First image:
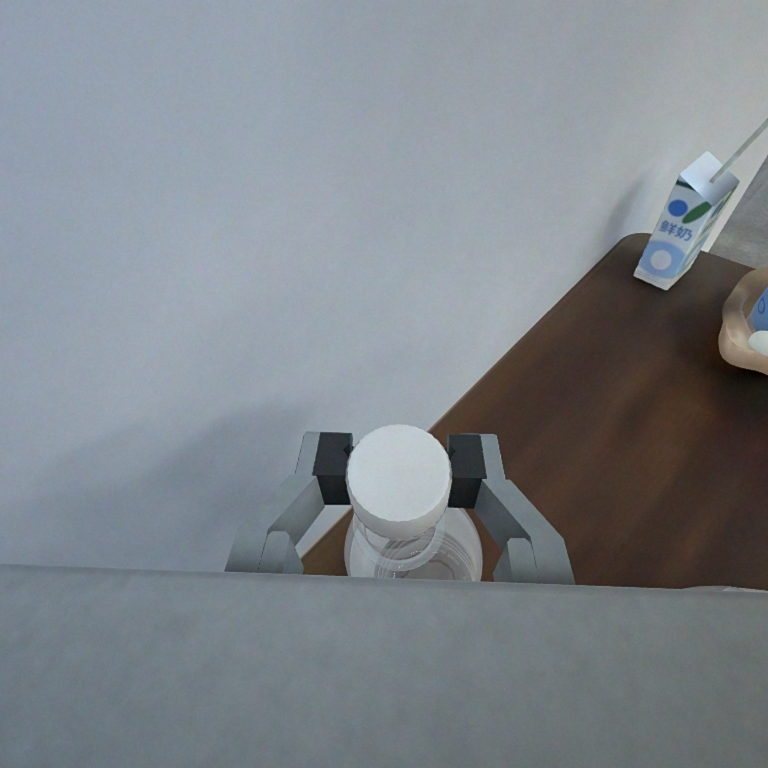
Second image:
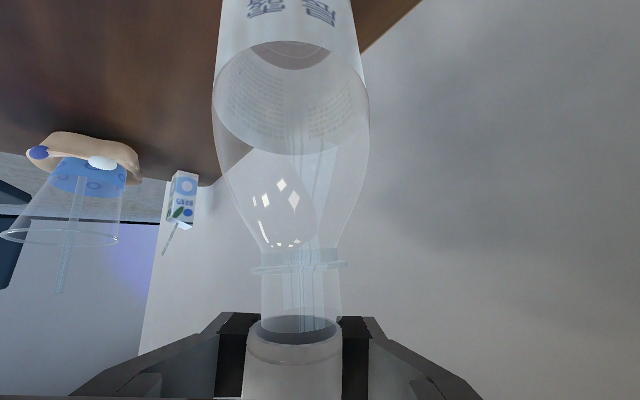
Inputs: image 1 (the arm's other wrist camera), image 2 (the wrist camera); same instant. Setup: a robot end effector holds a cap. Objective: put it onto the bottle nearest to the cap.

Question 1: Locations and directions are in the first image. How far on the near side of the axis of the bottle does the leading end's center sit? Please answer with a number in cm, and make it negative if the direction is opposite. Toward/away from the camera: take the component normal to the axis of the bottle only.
-0.27

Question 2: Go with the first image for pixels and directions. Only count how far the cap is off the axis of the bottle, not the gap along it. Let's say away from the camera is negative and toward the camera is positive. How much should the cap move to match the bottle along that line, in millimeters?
+2.7 mm

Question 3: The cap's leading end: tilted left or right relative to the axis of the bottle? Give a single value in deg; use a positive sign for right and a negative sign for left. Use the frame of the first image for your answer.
-6

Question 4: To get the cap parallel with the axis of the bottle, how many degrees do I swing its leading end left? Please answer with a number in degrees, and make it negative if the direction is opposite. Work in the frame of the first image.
-6

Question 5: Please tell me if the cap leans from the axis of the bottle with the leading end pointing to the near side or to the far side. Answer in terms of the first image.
far side

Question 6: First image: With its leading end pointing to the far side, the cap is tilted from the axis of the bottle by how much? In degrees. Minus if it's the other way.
3
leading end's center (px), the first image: [399, 490]
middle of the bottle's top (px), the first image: [398, 519]
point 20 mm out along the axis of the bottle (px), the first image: [390, 501]
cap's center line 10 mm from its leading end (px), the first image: [398, 479]
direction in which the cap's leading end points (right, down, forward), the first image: [0.05, 0.56, 0.83]
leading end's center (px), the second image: [296, 326]
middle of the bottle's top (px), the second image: [300, 270]
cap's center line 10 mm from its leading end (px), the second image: [294, 362]
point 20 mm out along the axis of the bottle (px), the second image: [303, 336]
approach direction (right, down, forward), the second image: [-0.07, -0.96, 0.28]
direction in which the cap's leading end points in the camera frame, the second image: [0.03, -0.96, 0.29]
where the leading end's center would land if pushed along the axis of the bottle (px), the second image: [294, 270]
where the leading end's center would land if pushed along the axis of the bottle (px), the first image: [405, 508]

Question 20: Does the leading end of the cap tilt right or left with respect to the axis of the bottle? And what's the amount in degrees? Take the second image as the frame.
6° right

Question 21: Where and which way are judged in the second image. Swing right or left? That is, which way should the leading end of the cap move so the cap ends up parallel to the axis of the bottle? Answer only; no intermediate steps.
left
